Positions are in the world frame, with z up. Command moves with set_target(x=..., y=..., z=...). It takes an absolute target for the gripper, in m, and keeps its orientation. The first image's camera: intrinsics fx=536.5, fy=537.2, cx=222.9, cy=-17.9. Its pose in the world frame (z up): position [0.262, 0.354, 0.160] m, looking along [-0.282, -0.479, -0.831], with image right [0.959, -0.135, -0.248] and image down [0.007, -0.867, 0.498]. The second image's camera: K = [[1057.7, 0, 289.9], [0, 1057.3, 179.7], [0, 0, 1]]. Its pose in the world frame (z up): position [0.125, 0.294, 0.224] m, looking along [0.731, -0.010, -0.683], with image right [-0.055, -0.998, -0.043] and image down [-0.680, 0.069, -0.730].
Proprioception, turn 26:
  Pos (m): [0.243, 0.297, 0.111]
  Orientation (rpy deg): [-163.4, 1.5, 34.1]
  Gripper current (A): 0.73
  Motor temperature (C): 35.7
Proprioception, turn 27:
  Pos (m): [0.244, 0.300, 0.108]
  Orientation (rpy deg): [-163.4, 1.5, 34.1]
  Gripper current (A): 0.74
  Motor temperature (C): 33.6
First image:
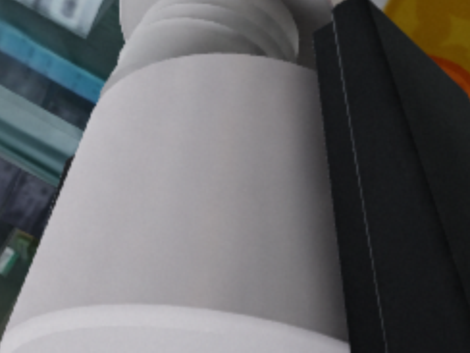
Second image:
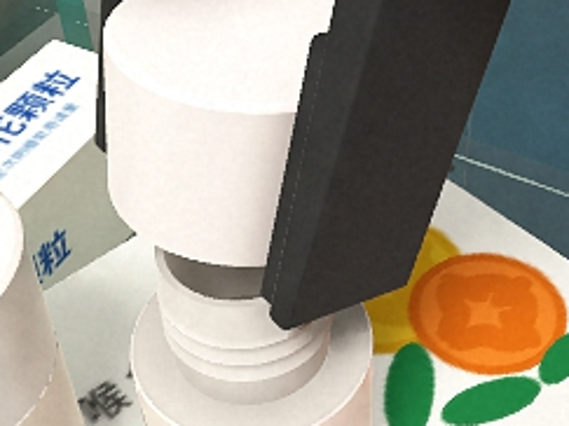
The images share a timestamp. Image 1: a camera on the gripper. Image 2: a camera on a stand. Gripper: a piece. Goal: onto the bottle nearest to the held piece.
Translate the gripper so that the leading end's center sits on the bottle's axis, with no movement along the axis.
set_target(x=0.235, y=0.300, z=0.108)

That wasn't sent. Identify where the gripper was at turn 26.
[0.243, 0.297, 0.111]
